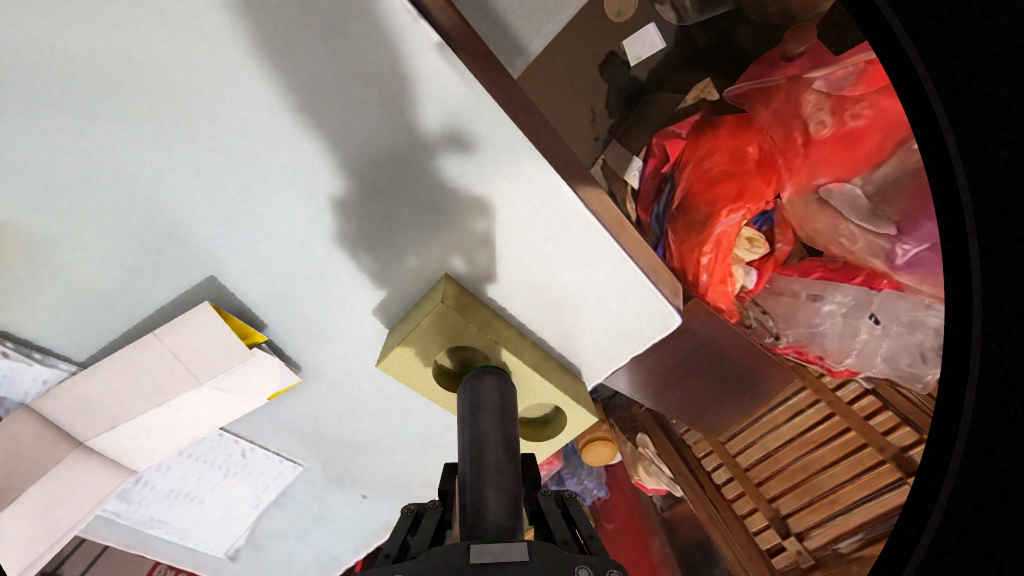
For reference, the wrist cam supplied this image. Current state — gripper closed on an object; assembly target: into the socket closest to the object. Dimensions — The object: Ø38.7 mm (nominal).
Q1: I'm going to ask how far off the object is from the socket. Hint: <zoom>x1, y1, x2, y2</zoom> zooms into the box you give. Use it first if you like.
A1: <zoom>320, 286, 610, 576</zoom>
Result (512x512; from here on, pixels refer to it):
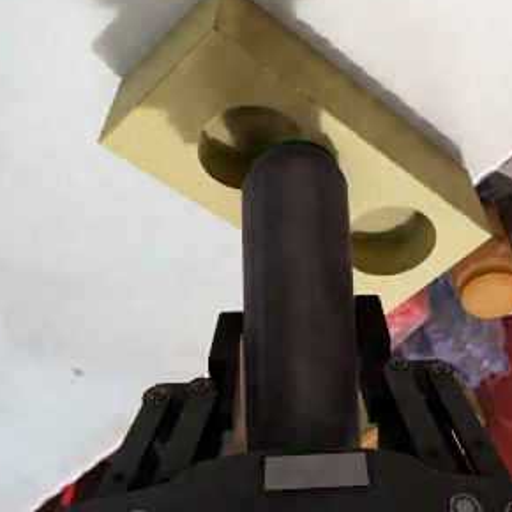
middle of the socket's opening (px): [252, 149]
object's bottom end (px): [294, 176]
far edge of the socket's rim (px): [252, 190]
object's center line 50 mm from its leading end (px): [298, 287]
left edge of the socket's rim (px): [197, 150]
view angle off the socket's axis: 40°
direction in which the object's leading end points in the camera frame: [-0.09, -0.43, 0.90]
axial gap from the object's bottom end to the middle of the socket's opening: 0.1 cm
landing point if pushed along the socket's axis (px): [294, 174]

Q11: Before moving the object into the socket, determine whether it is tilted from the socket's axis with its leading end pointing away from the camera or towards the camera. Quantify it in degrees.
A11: away, 1°

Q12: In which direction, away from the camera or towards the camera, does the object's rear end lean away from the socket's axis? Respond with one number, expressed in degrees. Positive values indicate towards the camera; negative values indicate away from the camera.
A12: +1

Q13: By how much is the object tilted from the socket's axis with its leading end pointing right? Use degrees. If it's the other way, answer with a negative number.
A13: 0

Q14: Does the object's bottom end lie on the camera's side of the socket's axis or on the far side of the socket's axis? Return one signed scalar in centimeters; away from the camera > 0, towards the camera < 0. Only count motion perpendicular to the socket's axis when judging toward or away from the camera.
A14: +1.2

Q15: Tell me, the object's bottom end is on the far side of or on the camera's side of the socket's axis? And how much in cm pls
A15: far side, 1.2 cm
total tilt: 1°
